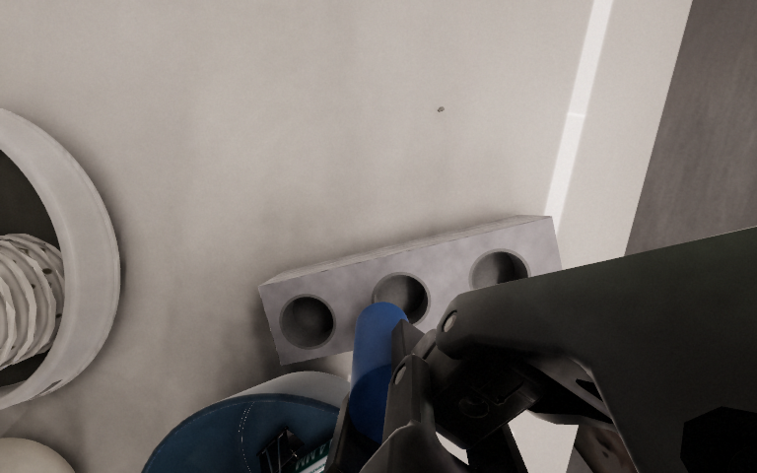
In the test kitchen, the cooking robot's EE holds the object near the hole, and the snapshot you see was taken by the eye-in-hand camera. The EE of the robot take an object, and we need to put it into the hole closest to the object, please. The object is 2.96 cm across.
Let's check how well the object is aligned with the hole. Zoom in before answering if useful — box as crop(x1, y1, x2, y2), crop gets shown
crop(300, 260, 450, 410)
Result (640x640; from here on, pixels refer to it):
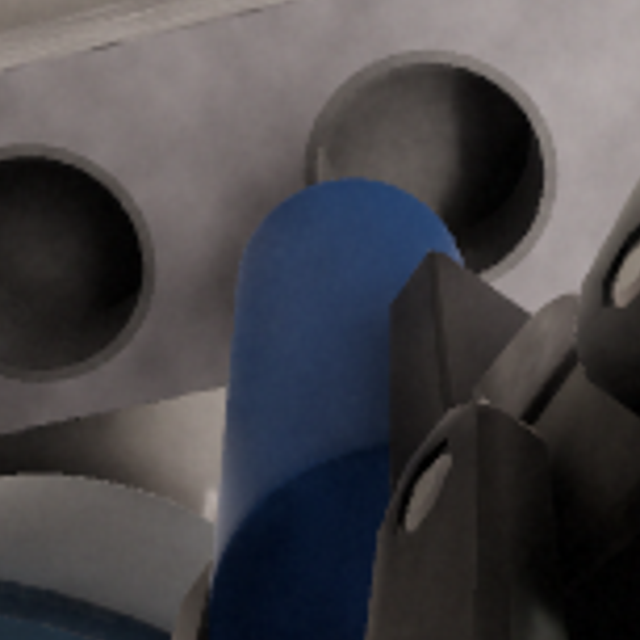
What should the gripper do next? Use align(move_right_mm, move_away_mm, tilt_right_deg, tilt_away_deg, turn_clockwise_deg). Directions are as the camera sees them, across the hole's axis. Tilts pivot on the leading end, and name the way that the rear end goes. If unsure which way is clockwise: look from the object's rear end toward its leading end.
align(10.5, -10.8, -6, 0, 0)
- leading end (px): (350, 287)
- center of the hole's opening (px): (430, 174)
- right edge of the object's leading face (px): (463, 285)
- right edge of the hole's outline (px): (544, 177)
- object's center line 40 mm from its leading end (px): (375, 470)
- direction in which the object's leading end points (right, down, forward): [-0.05, -0.10, 0.99]
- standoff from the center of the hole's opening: 12.9 mm
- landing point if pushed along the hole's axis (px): (354, 247)
